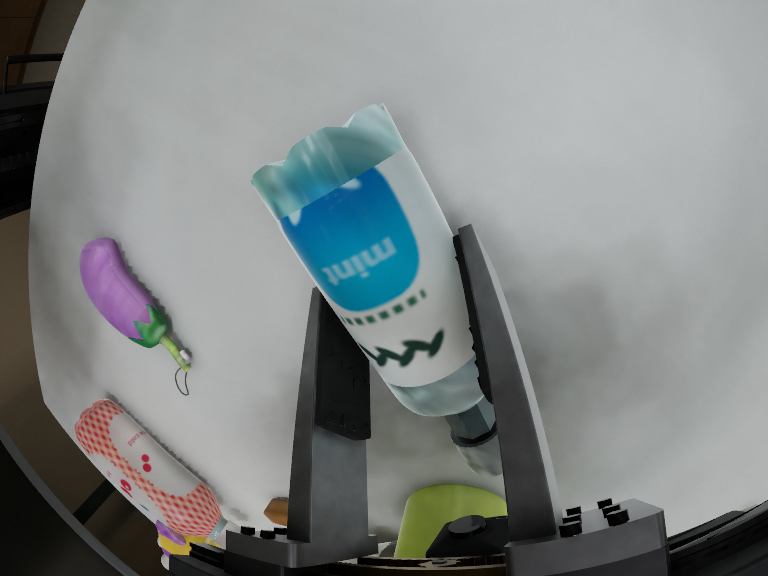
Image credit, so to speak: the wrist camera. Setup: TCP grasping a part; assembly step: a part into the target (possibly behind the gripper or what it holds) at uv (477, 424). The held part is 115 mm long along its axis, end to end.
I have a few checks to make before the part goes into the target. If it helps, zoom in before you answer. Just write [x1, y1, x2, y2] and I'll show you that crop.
[320, 260, 560, 500]
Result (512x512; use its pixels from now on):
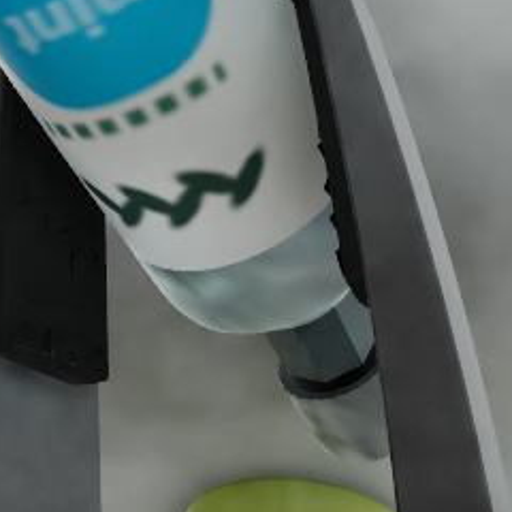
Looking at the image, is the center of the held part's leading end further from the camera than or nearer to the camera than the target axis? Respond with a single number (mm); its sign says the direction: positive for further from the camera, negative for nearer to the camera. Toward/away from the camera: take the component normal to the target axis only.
-1.5
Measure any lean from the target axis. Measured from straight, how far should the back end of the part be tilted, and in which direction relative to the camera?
8°, away from the camera
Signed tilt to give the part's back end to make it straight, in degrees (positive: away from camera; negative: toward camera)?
+8°
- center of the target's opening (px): [336, 350]
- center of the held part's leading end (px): [329, 339]
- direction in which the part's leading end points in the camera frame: [0.47, 0.80, 0.38]
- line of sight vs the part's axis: 42°
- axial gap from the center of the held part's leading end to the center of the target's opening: 4.6 mm
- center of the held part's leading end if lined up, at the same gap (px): [327, 334]
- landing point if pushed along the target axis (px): [338, 355]
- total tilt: 8°
